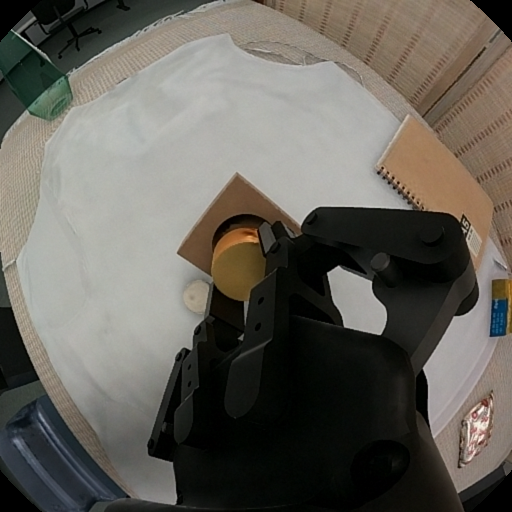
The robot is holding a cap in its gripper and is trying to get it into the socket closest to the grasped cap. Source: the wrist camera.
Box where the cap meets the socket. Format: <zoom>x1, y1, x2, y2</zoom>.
<zoom>170, 160, 330, 320</zoom>
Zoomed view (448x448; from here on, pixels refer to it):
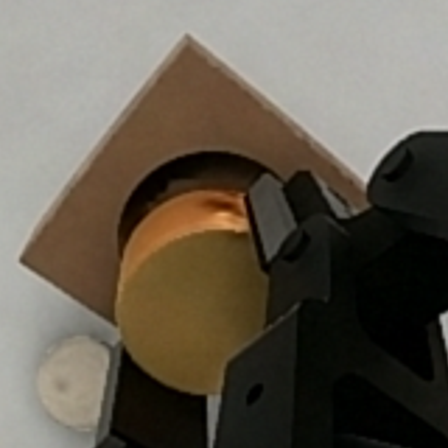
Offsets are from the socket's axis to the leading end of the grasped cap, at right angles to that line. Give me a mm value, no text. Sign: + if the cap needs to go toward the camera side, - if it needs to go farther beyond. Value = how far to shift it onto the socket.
7.3
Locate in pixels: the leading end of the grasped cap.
(212, 275)
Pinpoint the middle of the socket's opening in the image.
(211, 241)
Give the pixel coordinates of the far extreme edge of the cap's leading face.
(222, 351)
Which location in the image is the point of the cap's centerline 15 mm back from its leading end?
(216, 309)
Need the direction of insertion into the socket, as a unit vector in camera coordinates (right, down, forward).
[-0.09, -0.44, 0.89]
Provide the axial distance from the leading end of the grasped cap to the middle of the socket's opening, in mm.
2.1 mm
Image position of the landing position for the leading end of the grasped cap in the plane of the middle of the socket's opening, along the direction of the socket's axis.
(212, 271)
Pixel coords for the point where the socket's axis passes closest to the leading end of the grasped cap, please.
(211, 245)
